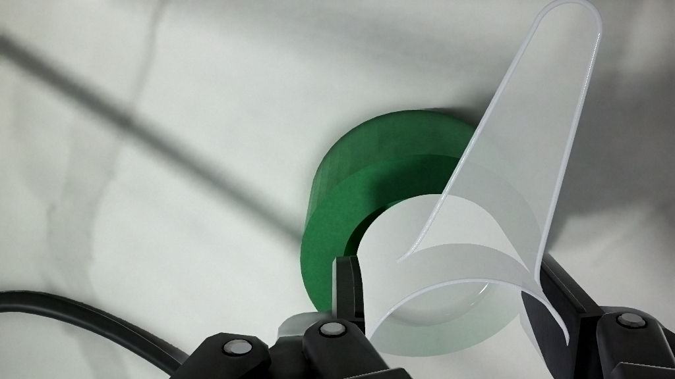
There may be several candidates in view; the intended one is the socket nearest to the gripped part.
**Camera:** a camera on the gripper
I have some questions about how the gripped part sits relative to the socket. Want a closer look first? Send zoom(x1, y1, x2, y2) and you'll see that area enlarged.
zoom(250, 9, 620, 379)
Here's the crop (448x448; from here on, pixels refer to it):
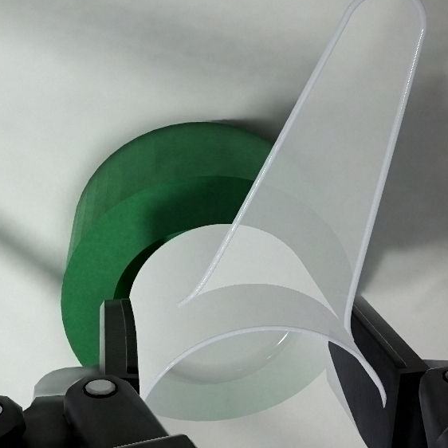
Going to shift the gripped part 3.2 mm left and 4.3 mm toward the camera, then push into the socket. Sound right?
Not yet. That move goes the wrong way. Tilt the gripped part's tail end 4° left, pivoting on its leading end. Shift the gripped part 3.2 mm left and 4.3 mm away from the camera. Then guide it straight in.
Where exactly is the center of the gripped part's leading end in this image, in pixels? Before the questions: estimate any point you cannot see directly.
(217, 301)
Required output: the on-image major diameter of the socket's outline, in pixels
188
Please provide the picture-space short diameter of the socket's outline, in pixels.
156
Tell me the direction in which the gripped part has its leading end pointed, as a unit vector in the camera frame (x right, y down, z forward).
[-0.03, -0.42, 0.91]
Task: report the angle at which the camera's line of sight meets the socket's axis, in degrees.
34
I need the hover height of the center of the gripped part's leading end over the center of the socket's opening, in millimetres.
3.0
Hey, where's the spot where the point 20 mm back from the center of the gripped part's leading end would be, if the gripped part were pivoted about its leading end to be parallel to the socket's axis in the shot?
(226, 350)
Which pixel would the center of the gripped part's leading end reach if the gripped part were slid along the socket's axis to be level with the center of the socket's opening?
(216, 294)
